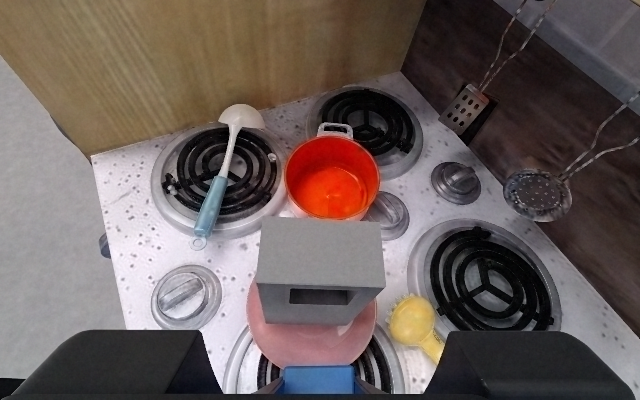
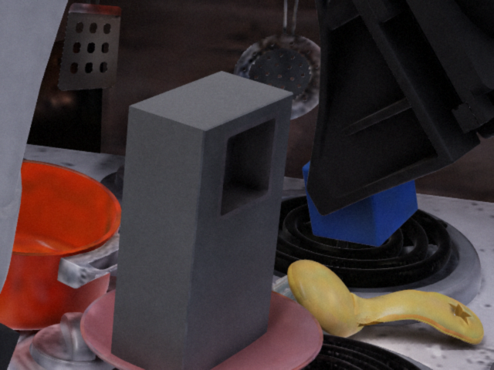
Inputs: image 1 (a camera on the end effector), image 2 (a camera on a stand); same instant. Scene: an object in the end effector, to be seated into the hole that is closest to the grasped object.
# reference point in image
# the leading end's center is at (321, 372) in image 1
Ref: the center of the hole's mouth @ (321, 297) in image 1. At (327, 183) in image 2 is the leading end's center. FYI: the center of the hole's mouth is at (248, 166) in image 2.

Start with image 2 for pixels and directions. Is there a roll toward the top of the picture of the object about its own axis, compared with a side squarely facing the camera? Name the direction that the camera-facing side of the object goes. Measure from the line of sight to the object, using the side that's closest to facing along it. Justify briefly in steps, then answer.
Across its leading end, its midline runs from (321, 149) to (332, 217)
Square to the camera, that would run from (333, 145) to (320, 221)
So it's rolled about 32° toward the bottom of the picture
So: no
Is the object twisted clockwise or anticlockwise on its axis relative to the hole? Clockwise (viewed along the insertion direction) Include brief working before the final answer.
Across its leading end, its midline runs from (321, 149) to (332, 217)
Matched to the hole, that would run from (326, 146) to (328, 220)
So it's rolled about 12° anticlockwise
So: anticlockwise
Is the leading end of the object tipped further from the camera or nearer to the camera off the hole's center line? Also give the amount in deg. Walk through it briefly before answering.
If it were straight, the object would be seen about 63° from end-on
It's seen about 59° from end-on
Its rear end leans 63 - 59 = 4° nearer to the camera, so its leading end points further from the camera
So: further, 4 degrees
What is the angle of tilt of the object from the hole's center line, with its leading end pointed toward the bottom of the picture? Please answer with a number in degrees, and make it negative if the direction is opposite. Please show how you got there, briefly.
Leading end at (327, 183)
20 mm back along its center line: (373, 190)
If it were straight, that would be at (373, 198)
The difference has a component of 7.5 px toward the top of the picture
At about 2.72 px/mm, that's 7.5 / 2.72 = 2.8 mm
Its rear end leans asin(2.8 / 20) = 8° that way, so its leading end points toward the bottom of the picture
So: 8
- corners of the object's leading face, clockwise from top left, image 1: (283, 365), (353, 364), (355, 379), (294, 379)
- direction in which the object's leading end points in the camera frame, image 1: [0.01, -0.77, 0.64]
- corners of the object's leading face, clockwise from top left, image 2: (300, 167), (342, 131), (352, 198), (311, 236)
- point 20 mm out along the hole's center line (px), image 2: (292, 181)
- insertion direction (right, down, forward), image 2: [-0.83, -0.28, 0.49]
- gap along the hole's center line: 35.0 mm
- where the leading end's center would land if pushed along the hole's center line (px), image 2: (249, 157)
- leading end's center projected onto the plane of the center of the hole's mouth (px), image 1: (322, 295)
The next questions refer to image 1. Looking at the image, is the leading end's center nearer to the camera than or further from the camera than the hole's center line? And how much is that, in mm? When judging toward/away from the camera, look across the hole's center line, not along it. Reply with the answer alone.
nearer, 3.6 mm
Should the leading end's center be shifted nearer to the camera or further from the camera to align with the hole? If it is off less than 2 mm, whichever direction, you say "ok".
further
